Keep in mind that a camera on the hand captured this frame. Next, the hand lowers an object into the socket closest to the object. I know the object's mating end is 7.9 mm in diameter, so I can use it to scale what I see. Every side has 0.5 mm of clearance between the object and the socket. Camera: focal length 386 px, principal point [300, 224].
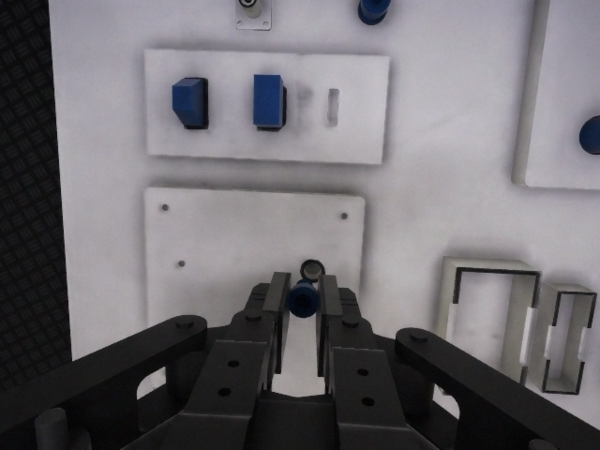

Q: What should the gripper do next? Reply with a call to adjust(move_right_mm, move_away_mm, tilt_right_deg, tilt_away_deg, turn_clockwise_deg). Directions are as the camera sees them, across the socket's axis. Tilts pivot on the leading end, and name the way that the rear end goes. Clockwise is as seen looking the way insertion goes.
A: adjust(3.3, -1.6, -1, 7, 0)
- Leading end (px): [304, 287]
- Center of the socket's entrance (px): [312, 271]
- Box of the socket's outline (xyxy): [303, 262, 321, 279]
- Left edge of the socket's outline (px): [303, 270]
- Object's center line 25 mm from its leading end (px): [303, 300]
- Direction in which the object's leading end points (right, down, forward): [0.03, -0.06, 1.00]
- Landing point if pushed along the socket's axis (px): [305, 273]
